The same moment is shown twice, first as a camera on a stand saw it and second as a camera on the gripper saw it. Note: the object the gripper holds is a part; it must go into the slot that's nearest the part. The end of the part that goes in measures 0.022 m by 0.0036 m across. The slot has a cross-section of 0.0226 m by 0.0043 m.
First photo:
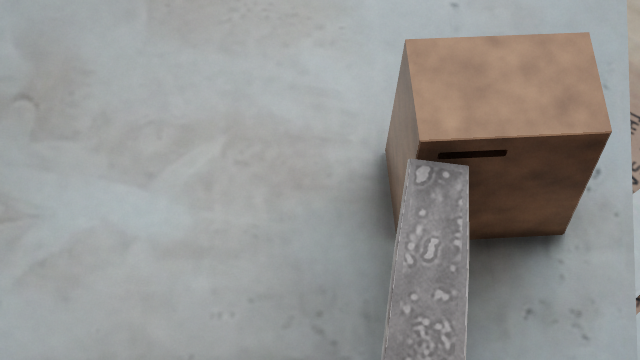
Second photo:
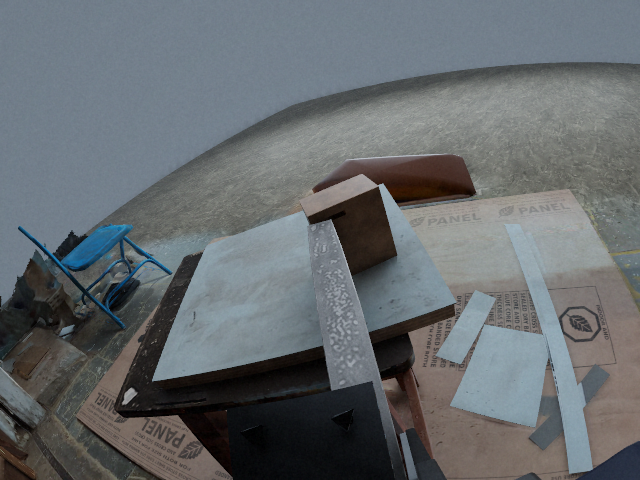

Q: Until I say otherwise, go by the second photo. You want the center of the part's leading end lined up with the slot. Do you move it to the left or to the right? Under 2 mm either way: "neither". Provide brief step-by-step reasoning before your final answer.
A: Leading end at (319, 223), slot at (332, 217)
Gap along the axis ≈ 3.4 mm
Pushed straight in, it lands at (318, 222)
Its miss has a component of 14.1 px to the left
Scale that way ≈ 1.23 px/mm
Offset = 14.1 / 1.23 = 11.5 mm
Answer: right
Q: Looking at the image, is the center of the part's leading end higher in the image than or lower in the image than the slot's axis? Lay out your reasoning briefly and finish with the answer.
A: Leading end at (319, 223), slot at (332, 217)
Gap along the axis ≈ 3.4 mm
Pushed straight in, it lands at (318, 222)
Its miss has a component of 3.2 px toward the bottom of the picture
Scale that way ≈ 1.16 px/mm
Offset = 3.2 / 1.16 = 2.8 mm
Answer: lower
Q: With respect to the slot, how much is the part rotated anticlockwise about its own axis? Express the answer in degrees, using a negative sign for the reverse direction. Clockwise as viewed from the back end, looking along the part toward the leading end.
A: -4
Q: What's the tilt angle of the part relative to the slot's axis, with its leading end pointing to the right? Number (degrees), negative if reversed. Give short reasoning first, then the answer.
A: Leading end at (319, 223)
50 mm back along its center line: (331, 272)
If it were straight, that would be at (336, 254)
The difference has a component of 4.4 px to the left
At about 1.48 px/mm, that's 4.4 / 1.48 = 3.0 mm
Its back end leans asin(3.0 / 50) = 3° that way, so its leading end points to the right
Answer: 3
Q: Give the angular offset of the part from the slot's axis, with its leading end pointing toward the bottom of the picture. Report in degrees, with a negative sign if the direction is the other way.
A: -18
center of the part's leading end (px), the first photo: (438, 163)
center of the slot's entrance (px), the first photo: (472, 154)
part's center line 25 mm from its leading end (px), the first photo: (432, 239)
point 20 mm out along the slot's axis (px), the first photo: (481, 208)
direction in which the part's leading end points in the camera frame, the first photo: [0.09, -0.96, 0.25]
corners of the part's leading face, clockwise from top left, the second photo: (306, 225), (331, 219), (332, 221), (307, 228)
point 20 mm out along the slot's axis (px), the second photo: (339, 227)
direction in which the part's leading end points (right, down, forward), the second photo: [-0.16, -0.69, 0.70]
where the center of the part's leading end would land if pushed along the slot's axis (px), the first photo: (437, 154)
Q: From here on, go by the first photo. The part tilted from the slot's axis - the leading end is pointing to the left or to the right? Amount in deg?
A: 12 degrees right
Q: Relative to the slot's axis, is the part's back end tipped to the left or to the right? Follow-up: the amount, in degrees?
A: 12 degrees left
